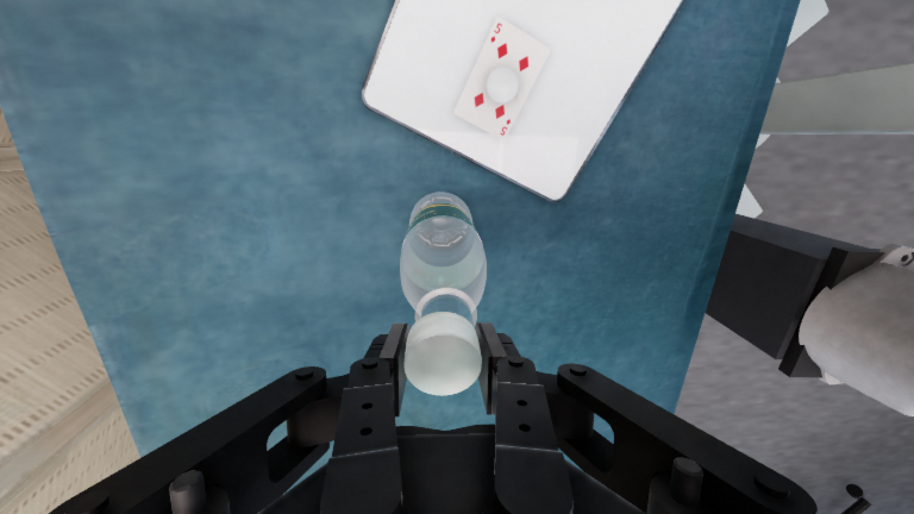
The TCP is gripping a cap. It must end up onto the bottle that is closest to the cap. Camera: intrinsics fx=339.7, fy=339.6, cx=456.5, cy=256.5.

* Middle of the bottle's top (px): [447, 335]
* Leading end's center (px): [442, 340]
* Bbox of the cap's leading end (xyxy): [407, 311, 476, 367]
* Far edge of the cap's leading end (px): [443, 367]
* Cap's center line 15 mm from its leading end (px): [443, 364]
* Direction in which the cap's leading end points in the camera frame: [-0.06, -0.40, 0.91]
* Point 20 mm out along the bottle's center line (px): [448, 363]
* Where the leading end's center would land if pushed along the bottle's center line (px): [442, 335]
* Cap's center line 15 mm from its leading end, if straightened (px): [442, 362]

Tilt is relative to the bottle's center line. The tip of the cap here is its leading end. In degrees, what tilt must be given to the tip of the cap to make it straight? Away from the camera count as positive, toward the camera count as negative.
+4°
